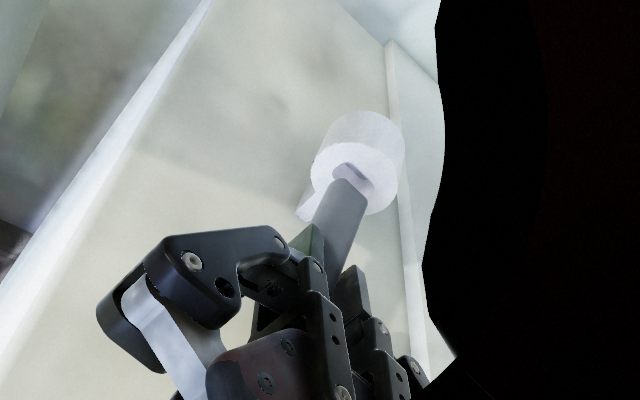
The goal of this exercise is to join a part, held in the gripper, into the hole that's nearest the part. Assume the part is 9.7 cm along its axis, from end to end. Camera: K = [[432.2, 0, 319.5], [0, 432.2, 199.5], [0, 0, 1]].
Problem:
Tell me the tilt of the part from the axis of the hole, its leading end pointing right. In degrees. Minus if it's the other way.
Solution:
4

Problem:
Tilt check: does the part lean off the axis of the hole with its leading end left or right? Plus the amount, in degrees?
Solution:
4° right

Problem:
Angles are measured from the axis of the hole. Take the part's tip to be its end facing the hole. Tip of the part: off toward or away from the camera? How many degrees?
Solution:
Toward, 9°

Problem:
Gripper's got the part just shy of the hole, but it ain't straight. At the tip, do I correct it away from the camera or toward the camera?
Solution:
Away

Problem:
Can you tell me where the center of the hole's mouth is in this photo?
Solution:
(353, 181)

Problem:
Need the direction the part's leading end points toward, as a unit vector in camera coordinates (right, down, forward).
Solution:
[0.34, -0.68, 0.65]

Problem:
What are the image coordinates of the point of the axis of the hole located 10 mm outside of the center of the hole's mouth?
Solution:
(350, 191)

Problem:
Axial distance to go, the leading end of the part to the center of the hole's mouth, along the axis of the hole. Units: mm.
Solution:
11.1 mm

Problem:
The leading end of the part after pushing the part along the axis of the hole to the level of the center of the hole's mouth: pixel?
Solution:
(354, 179)

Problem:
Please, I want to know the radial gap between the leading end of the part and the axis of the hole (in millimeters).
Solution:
1.6
